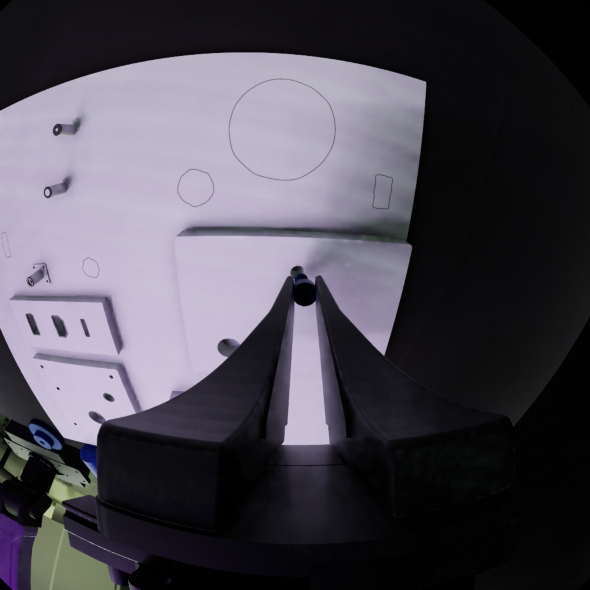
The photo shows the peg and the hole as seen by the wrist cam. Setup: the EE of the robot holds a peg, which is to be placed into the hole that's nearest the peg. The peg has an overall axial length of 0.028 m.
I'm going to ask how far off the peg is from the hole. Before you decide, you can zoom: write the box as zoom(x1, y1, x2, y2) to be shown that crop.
zoom(230, 220, 330, 320)
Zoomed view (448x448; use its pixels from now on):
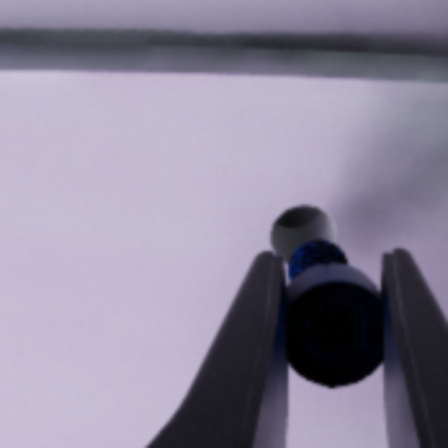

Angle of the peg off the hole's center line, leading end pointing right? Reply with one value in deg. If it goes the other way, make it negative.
0

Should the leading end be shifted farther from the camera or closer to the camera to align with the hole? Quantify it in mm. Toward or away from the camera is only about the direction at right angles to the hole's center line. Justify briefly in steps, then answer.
Leading end at (317, 268), hole at (303, 236)
Gap along the axis ≈ 10.3 mm
Pushed straight in, it lands at (308, 237)
Its miss has a component of 2.1 px farther from the camera
Scale that way ≈ 6.66 px/mm
Offset = 2.1 / 6.66 = 0.3 mm
Final answer: 0.3 mm closer

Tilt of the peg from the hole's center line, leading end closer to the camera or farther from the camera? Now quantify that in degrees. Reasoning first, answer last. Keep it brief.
If it were straight, the peg would be seen about 26° from end-on
It's seen about 16° from end-on
Its back end leans 26 - 16 = 10° closer to the camera, so its leading end points farther from the camera
Final answer: 10 deg farther
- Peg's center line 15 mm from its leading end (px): (327, 301)
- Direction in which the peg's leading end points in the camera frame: [-0.05, -0.31, 0.95]
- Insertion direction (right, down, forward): [-0.10, -0.46, 0.88]
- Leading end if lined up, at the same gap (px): (312, 267)
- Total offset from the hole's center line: 0.7 mm
